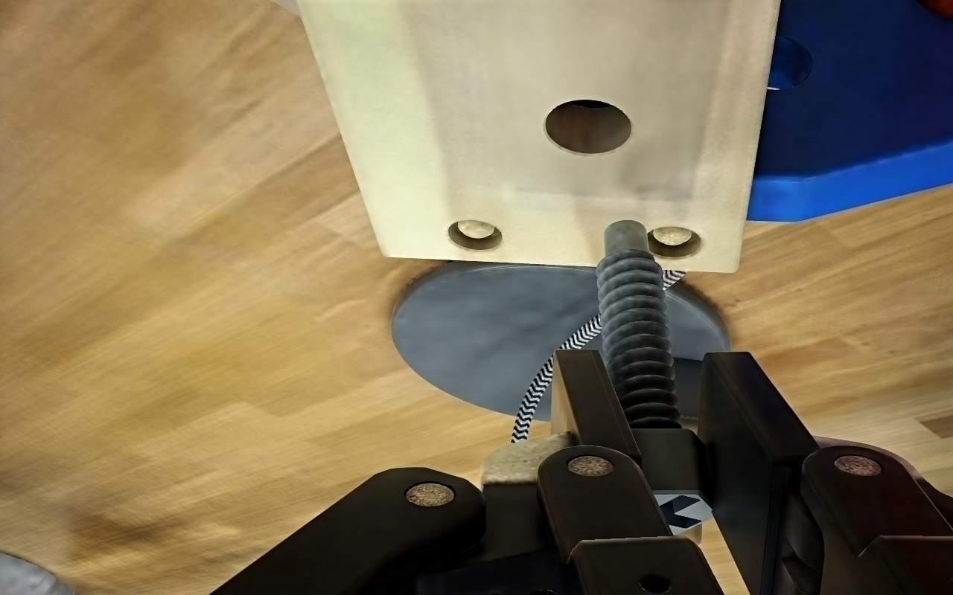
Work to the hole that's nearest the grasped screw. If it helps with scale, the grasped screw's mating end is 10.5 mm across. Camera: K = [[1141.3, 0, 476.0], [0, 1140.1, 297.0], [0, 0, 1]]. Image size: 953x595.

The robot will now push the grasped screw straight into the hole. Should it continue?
No. Swing the grasped screw's tail end 8° left, pivoting on its leading end. Shift the grasped screw 7 mm left and 17 mm towards the camera. Then slide it straight in.
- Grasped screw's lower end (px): (624, 231)
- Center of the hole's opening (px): (588, 128)
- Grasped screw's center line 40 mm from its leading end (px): (647, 444)
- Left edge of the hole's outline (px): (545, 126)
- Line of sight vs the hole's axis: 51°
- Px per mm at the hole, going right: 6.1
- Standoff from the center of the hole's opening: 8 mm
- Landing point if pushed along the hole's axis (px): (627, 192)
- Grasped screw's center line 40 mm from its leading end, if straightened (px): (609, 446)
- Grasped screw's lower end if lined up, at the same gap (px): (584, 169)
